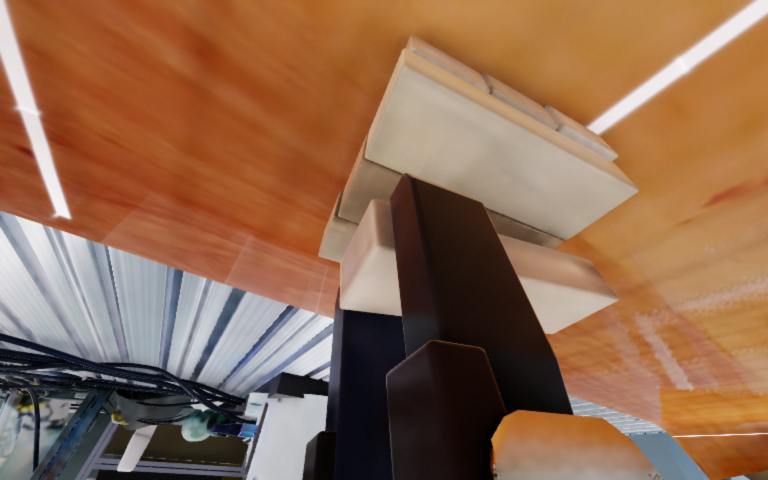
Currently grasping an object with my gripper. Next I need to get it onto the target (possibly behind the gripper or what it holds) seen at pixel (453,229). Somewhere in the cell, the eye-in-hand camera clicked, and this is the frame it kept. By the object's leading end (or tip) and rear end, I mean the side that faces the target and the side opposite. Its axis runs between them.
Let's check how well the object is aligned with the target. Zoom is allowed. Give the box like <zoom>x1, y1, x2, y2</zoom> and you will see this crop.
<zoom>260, 0, 680, 420</zoom>
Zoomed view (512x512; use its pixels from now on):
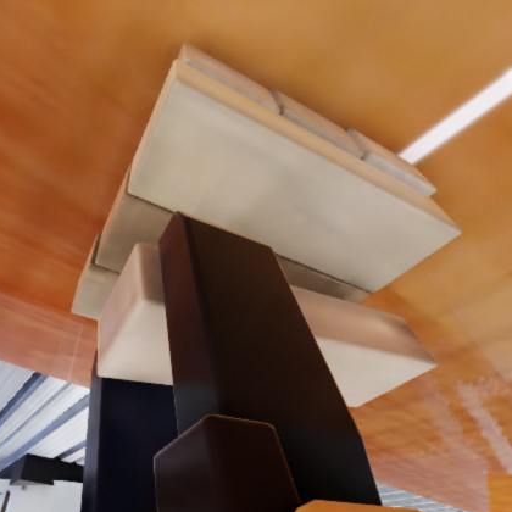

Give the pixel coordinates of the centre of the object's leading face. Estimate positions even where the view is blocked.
[260, 317]

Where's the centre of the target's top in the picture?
[236, 280]

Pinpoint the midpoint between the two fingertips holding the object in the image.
[165, 311]

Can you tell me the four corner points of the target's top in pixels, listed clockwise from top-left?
[123, 192], [374, 294], [309, 338], [92, 265]

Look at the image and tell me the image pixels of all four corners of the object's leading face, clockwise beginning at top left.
[136, 239], [402, 315], [332, 362], [97, 319]

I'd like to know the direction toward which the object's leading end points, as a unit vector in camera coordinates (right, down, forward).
[-0.10, -0.73, 0.67]

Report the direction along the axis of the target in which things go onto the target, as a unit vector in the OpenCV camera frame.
[0.05, -0.74, 0.67]

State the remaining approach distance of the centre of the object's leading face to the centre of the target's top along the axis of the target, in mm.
14.1 mm

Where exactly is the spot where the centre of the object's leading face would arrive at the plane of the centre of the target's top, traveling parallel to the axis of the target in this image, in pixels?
[251, 276]

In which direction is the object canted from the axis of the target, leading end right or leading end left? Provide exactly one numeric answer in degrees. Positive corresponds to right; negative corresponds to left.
-8

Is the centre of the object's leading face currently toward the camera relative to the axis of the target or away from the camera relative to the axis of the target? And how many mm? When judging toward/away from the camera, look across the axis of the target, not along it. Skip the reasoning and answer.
0.4 mm toward

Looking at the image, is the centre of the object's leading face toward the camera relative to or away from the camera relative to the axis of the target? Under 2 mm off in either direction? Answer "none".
none
